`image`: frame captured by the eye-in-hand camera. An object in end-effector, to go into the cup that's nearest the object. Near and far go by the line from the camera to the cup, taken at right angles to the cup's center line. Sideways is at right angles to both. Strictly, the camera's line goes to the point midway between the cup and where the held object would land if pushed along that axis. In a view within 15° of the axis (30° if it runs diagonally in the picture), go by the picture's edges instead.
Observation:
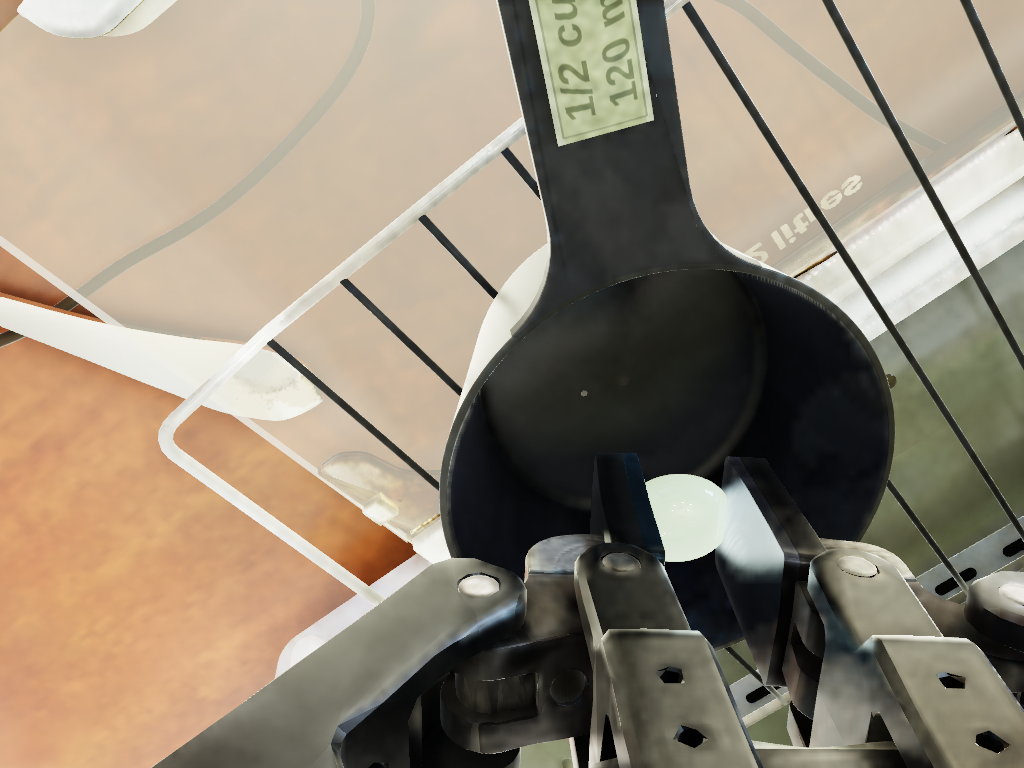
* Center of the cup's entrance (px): (670, 493)
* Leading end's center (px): (674, 501)
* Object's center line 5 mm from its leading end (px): (677, 523)
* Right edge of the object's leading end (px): (723, 489)
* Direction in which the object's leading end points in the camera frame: [0.00, -0.67, 0.74]
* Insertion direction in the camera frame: [-0.14, -0.56, 0.82]
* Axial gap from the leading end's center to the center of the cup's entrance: 3.1 mm
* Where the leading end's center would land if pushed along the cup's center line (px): (669, 490)

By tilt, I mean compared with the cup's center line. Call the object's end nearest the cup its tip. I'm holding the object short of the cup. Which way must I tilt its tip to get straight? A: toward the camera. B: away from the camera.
B

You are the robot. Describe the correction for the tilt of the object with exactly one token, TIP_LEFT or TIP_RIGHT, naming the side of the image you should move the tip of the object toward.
TIP_LEFT

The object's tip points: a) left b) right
b

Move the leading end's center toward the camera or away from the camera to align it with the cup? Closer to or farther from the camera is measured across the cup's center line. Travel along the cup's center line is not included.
Away

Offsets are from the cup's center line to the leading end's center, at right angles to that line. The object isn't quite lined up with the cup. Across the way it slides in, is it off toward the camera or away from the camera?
toward
